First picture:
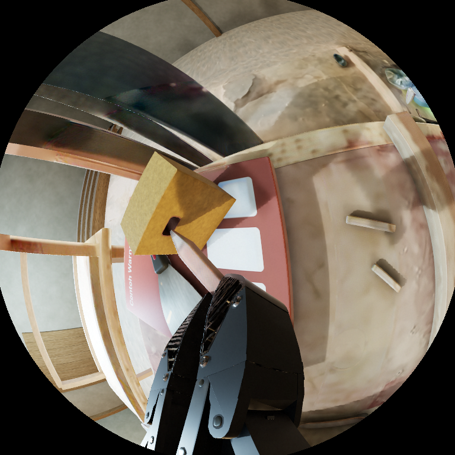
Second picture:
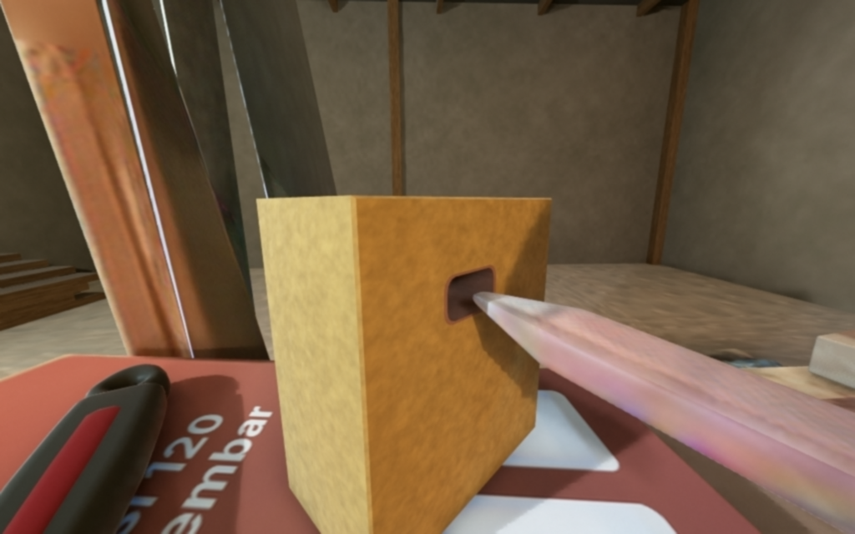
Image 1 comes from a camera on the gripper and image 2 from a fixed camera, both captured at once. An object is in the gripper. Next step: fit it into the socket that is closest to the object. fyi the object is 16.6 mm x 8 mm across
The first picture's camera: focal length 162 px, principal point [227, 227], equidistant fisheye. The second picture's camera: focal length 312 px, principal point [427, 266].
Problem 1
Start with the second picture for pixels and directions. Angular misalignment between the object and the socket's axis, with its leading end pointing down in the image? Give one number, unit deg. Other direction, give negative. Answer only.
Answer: -9

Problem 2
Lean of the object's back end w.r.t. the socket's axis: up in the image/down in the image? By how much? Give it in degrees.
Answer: Down, 9°

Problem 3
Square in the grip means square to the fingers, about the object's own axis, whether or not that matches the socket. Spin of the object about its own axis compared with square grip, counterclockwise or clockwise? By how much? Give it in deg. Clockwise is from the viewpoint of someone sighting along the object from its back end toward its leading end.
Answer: Counterclockwise, 4°

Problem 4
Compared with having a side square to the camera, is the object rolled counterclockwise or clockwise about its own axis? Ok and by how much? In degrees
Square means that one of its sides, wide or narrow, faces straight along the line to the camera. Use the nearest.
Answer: Counterclockwise, 28°

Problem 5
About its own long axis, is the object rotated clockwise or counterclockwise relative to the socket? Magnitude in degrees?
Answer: Counterclockwise, 2°

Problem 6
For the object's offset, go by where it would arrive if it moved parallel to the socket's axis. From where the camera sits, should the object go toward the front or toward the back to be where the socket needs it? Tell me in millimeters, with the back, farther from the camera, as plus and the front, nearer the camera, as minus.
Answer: +2.3 mm

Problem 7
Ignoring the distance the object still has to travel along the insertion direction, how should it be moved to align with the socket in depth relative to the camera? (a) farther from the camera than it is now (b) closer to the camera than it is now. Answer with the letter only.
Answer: a

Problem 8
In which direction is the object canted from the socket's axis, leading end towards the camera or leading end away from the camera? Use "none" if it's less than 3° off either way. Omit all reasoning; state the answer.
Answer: none

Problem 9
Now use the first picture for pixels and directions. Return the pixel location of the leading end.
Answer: [170, 230]

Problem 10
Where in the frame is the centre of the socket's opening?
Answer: [171, 226]

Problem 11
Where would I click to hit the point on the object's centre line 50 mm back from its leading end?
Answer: [209, 276]

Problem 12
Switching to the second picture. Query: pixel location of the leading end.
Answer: [476, 295]

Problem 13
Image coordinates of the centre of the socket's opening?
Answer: [472, 293]

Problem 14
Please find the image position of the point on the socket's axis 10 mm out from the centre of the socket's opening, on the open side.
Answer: [507, 301]

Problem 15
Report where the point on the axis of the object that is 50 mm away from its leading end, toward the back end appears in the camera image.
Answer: [768, 429]

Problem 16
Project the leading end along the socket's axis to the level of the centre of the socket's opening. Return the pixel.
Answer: [467, 293]

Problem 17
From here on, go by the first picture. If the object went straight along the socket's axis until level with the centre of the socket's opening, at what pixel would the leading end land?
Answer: [169, 228]
